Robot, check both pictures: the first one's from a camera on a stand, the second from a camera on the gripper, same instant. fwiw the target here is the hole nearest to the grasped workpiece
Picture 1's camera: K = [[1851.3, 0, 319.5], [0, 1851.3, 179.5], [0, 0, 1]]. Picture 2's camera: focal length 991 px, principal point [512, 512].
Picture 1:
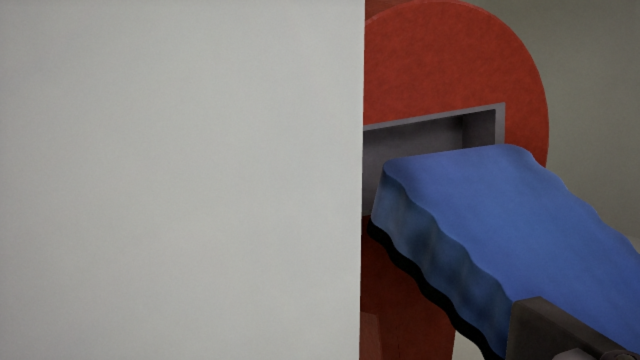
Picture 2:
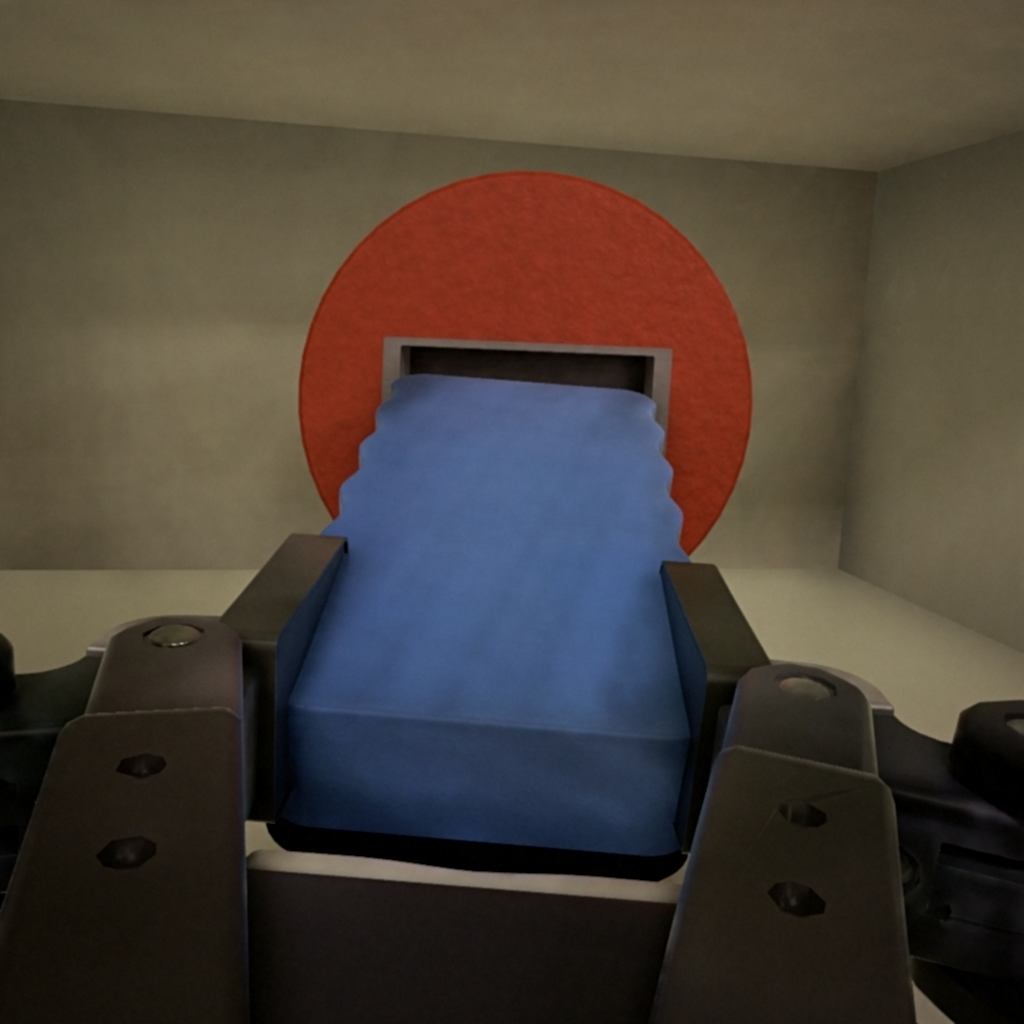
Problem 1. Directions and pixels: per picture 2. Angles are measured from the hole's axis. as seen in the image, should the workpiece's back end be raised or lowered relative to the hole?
it should be raised.

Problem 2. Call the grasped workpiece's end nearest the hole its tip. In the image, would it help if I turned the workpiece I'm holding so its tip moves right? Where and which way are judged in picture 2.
No

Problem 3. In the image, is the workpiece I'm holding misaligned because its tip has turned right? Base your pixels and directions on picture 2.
Yes

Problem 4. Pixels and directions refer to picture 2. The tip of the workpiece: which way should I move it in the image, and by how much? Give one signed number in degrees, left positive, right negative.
2°

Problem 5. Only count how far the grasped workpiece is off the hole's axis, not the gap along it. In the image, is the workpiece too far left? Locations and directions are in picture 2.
Yes

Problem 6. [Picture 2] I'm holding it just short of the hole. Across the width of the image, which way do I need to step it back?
To the right.

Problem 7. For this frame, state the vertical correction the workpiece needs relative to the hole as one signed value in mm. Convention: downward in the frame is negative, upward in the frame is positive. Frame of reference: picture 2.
+4.1 mm

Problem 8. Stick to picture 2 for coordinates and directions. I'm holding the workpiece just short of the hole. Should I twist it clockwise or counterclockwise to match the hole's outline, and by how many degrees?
Counterclockwise, 2 degrees.

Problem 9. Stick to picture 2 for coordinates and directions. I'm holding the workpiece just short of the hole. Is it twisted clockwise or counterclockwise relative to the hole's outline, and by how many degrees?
Clockwise, 2 degrees.

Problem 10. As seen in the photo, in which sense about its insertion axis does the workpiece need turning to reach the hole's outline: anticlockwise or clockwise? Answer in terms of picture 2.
anticlockwise
